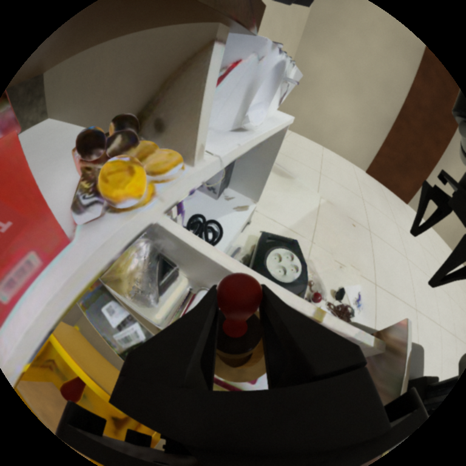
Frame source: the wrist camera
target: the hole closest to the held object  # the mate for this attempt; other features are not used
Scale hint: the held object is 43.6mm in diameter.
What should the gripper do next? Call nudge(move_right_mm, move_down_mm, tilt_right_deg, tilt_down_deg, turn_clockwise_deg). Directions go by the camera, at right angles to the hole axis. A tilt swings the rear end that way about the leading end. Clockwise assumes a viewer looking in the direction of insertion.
nudge(8.4, 6.2, 9, 14, 0)
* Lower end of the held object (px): x=234, y=335
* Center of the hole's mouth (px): x=241, y=343
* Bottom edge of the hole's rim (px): x=241, y=368
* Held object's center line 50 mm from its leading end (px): x=238, y=303
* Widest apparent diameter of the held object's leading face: 52 px
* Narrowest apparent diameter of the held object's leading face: 46 px
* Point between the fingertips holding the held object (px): x=239, y=291
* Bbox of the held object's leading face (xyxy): [207, 313, 260, 359]
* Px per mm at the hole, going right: 1.1
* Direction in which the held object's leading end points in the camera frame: [-0.05, 0.82, 0.58]
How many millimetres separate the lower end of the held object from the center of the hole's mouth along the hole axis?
Unclear from this far: roughly 3 to 21 mm. A closer look would help.
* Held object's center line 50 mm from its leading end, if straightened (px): x=252, y=322
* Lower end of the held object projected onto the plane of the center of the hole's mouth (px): x=231, y=336
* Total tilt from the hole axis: 17.2 deg
